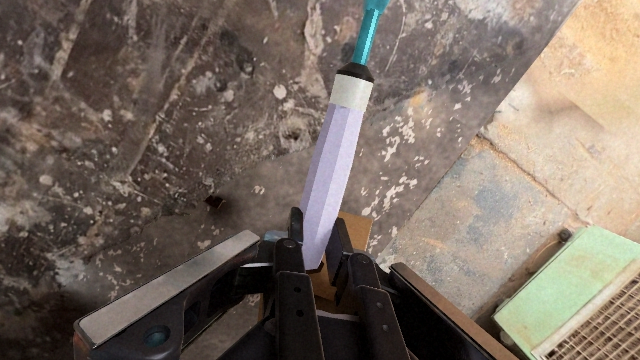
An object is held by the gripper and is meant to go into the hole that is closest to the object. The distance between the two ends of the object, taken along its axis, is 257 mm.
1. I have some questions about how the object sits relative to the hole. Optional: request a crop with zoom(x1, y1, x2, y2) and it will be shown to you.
zoom(220, 100, 440, 320)
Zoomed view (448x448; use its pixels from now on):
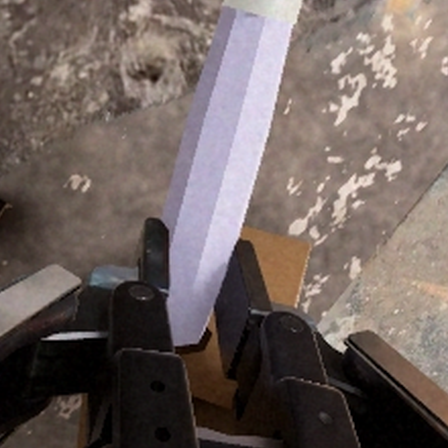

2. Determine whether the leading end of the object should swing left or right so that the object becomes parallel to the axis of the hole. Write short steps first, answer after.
Leading end at (174, 325)
50 mm back along its center line: (214, 177)
If it were straight, that would be at (198, 174)
The difference has a component of 15.8 px right
At about 3.53 px/mm, that's 15.8 / 3.53 = 4.5 mm
Its tail end leans asin(4.5 / 50) = 5° that way, so its leading end points left
=> Right

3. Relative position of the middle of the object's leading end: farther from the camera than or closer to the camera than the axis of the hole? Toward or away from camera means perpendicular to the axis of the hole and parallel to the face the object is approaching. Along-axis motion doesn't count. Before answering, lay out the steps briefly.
Leading end at (174, 325), hole at (174, 331)
Gap along the axis ≈ 4.5 mm
Pushed straight in, it lands at (172, 337)
Its miss has a component of 6.9 px closer to the camera
Scale that way ≈ 1.9 px/mm
Offset = 6.9 / 1.9 = 3.6 mm
=> Closer

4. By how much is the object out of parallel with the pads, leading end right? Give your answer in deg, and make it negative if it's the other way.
2

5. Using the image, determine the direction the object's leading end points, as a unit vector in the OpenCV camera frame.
[-0.24, 0.92, 0.29]

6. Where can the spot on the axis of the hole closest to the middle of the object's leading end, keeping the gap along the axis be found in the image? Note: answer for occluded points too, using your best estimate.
(176, 318)

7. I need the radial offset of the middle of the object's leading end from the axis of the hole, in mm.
3.7 mm
